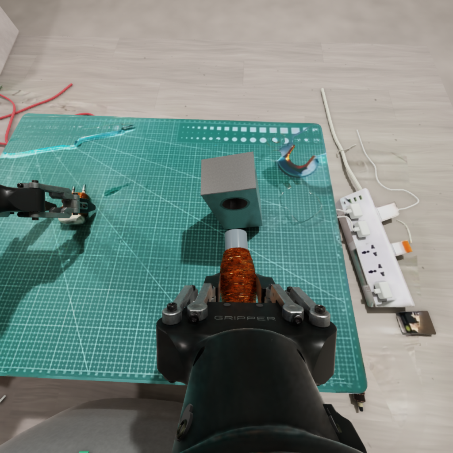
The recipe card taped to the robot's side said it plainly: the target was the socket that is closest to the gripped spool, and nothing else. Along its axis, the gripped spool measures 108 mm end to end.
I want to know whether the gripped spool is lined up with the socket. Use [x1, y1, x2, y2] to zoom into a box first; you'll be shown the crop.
[160, 150, 330, 320]
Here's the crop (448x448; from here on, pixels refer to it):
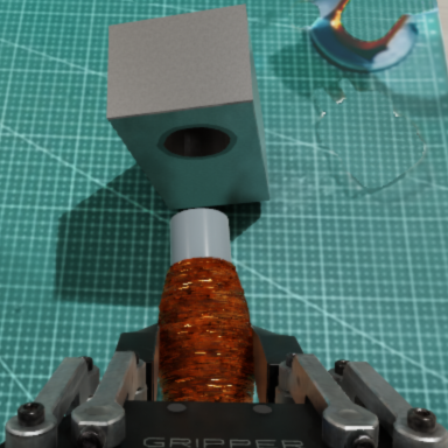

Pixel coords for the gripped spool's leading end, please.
(199, 222)

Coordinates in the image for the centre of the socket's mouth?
(197, 142)

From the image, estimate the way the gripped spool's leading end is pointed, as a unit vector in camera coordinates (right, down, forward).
[-0.02, -0.87, 0.48]

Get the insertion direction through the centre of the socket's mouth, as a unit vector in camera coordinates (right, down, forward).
[-0.02, -0.94, 0.35]

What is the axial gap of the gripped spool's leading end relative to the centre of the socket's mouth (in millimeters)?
37 mm

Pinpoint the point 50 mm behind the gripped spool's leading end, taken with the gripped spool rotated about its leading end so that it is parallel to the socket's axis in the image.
(203, 342)

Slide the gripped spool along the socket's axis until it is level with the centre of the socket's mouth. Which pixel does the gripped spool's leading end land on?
(196, 142)

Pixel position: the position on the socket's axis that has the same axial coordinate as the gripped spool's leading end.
(200, 222)

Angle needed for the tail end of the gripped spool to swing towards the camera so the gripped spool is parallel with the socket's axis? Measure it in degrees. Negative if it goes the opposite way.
-9

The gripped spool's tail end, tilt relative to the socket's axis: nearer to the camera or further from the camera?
nearer

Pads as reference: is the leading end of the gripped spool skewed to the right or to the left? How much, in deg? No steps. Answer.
left, 2°
